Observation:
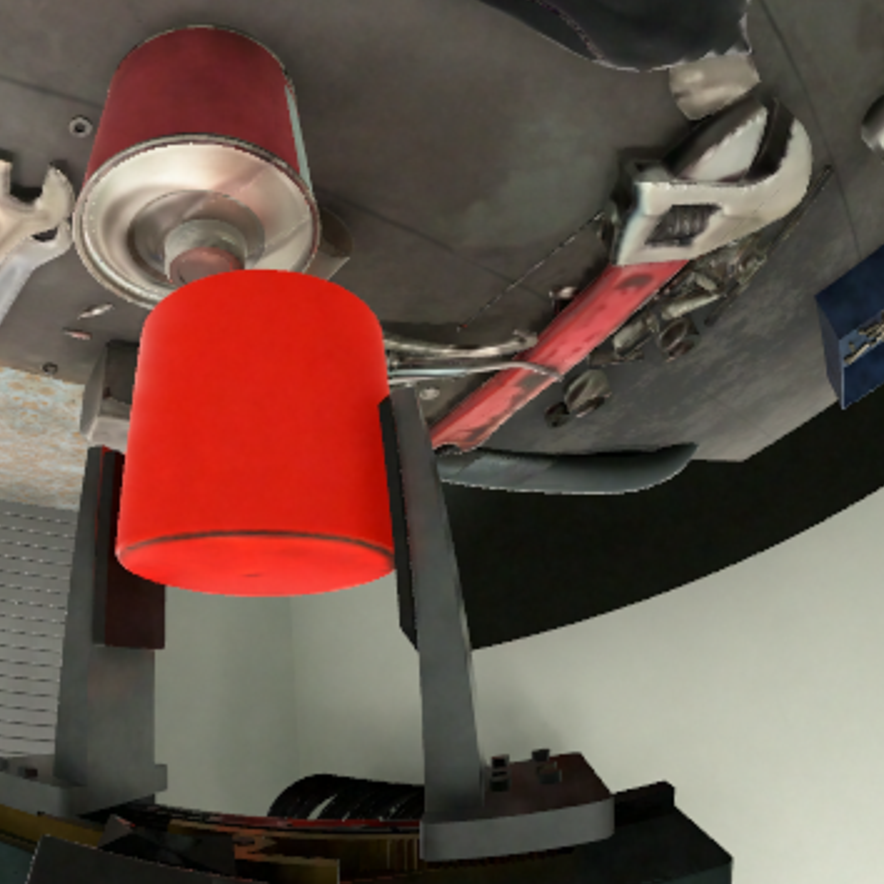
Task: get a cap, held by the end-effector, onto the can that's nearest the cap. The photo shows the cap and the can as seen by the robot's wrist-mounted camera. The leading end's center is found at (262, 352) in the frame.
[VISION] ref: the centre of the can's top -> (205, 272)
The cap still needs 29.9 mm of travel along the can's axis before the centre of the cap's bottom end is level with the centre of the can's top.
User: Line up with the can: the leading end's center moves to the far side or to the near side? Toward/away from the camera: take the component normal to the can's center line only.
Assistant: Far side

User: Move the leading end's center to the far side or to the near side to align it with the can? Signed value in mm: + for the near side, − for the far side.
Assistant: -4.8

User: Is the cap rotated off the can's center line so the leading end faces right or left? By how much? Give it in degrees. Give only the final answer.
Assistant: 3 degrees right

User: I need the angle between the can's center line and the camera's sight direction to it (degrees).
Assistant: 48

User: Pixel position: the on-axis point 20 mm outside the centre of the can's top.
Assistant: (204, 331)

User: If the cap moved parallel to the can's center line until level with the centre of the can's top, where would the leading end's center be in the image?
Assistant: (256, 259)

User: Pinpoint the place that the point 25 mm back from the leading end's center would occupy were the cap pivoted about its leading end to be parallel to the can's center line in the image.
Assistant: (267, 450)
